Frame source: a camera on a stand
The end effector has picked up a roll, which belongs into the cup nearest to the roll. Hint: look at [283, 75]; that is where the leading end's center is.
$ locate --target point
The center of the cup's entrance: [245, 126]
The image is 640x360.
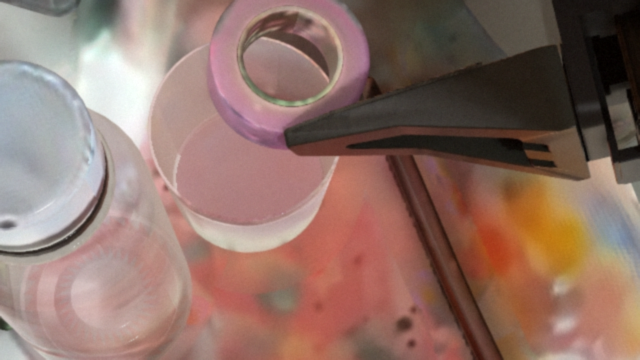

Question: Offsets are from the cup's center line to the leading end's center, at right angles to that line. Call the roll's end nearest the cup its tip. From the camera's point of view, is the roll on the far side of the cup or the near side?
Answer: The far side
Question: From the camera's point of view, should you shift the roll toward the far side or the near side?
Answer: The near side
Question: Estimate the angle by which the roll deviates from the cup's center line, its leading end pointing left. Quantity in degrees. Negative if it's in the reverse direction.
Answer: 6
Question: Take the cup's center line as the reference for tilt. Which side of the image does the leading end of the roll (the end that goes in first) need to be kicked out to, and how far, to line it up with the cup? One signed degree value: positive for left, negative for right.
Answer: -6°
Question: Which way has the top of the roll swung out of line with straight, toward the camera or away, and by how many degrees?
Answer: Toward the camera, 2°
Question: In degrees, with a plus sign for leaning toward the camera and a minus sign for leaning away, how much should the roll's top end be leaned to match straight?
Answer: -2°
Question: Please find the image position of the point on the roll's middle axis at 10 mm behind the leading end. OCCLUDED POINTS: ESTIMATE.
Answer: [287, 63]
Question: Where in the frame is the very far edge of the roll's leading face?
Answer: [282, 2]
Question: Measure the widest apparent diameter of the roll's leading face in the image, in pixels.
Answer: 155
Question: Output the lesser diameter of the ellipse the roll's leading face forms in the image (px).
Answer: 145
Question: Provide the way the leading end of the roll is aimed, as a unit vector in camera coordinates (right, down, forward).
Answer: [-0.13, 0.24, 0.96]
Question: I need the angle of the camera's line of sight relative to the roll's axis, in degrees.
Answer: 19
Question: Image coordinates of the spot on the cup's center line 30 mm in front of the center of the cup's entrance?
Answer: [243, 90]
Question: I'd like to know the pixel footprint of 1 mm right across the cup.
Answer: 3.6
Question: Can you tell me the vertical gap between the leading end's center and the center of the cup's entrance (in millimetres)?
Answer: 10.4
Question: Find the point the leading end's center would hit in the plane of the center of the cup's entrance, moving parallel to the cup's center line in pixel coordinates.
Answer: [283, 88]
